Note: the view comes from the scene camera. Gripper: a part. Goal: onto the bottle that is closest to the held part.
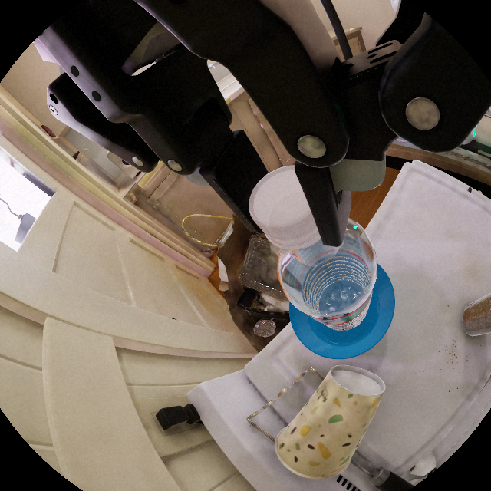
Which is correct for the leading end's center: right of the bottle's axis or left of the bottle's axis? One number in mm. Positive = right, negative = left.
-3.1
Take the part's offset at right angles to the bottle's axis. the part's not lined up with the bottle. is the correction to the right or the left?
to the right
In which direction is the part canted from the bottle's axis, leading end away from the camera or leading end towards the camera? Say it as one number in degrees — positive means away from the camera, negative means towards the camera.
1.8
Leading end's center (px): (296, 216)
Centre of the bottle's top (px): (308, 223)
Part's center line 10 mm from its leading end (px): (287, 201)
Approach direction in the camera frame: [0.49, 0.44, 0.76]
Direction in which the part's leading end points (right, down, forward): [0.50, 0.41, 0.77]
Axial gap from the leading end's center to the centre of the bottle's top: 6.9 mm
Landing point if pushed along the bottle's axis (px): (301, 225)
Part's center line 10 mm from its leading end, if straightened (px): (288, 200)
